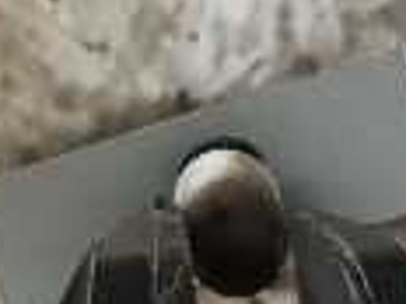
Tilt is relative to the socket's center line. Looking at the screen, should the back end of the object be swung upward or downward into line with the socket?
upward
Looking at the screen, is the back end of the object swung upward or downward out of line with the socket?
downward
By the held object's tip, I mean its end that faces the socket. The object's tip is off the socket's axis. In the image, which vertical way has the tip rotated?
Up
